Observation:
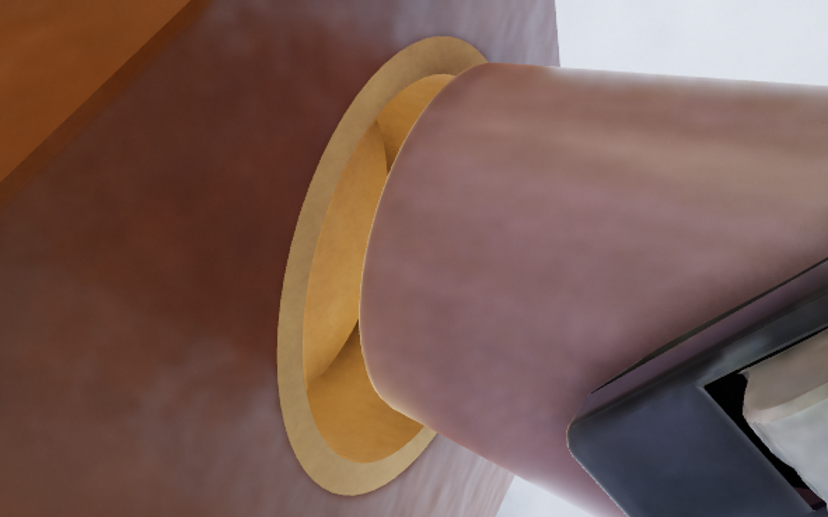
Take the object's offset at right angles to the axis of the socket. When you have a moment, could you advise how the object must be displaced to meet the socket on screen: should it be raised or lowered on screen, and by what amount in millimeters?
Lowered, 6.6 mm
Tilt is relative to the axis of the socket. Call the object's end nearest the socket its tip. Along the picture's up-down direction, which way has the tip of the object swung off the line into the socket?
Upward
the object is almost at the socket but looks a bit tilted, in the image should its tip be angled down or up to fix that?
its tip should be angled down.
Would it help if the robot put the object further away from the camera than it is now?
No
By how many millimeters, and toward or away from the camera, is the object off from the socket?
1.1 mm away from the camera.
